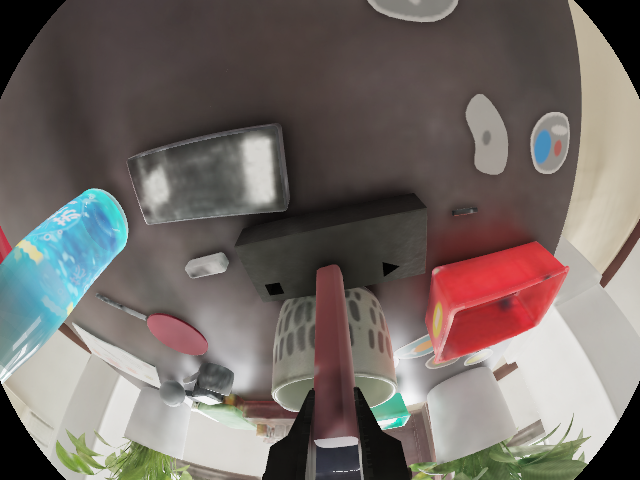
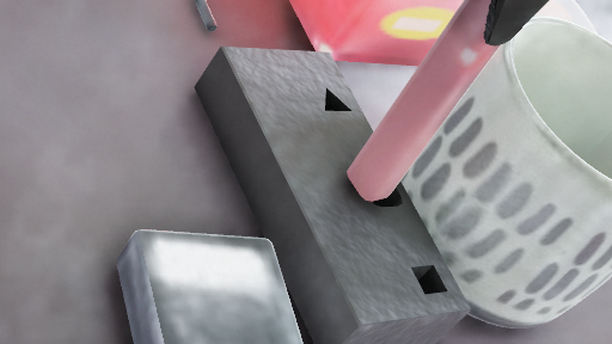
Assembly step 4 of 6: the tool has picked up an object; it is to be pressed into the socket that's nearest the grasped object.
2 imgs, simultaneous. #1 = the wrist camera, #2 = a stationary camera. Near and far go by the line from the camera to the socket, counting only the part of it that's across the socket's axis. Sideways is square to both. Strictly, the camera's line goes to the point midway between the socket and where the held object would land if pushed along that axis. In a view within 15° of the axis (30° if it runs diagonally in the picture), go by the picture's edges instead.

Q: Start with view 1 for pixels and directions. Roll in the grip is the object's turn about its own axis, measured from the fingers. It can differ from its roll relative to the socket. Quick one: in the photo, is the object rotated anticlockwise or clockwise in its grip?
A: It's rotated anticlockwise in its grip.
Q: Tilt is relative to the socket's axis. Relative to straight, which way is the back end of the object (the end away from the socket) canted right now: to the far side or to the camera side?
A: Camera side
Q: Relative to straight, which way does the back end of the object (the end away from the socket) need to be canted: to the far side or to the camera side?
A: Far side
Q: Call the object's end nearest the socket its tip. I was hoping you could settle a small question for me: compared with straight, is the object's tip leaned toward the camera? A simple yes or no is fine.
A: No
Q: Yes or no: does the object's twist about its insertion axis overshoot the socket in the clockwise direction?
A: No
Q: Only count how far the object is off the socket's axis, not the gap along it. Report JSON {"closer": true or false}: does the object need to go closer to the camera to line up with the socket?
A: {"closer": false}
